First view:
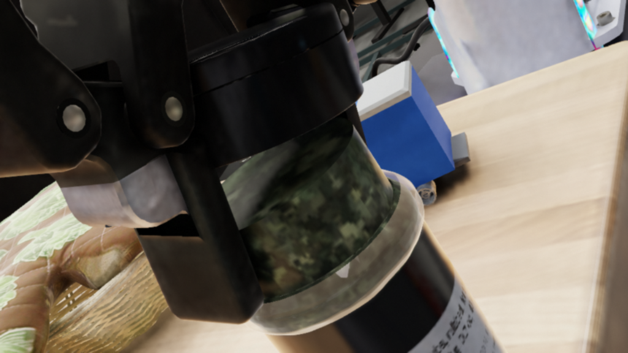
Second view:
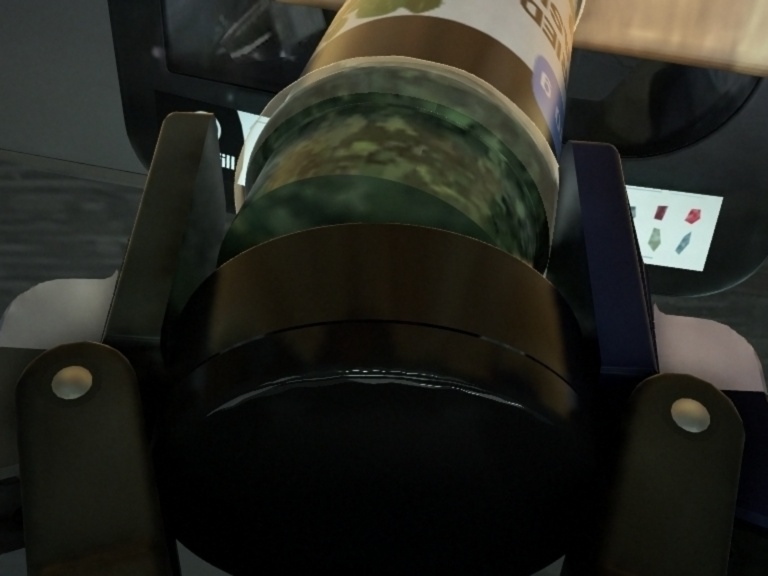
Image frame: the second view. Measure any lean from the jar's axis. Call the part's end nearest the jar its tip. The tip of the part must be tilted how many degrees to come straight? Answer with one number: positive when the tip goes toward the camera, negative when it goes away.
-5.5°

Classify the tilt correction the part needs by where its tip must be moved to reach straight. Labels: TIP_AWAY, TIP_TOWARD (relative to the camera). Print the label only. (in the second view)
TIP_AWAY

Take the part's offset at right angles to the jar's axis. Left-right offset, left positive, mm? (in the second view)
-4 mm

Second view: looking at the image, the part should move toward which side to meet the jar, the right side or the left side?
the left side

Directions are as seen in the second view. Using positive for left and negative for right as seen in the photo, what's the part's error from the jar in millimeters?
-4 mm

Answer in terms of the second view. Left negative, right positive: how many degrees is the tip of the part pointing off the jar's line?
-11.9°

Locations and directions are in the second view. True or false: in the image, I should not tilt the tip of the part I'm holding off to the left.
True

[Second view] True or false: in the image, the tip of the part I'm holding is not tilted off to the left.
False
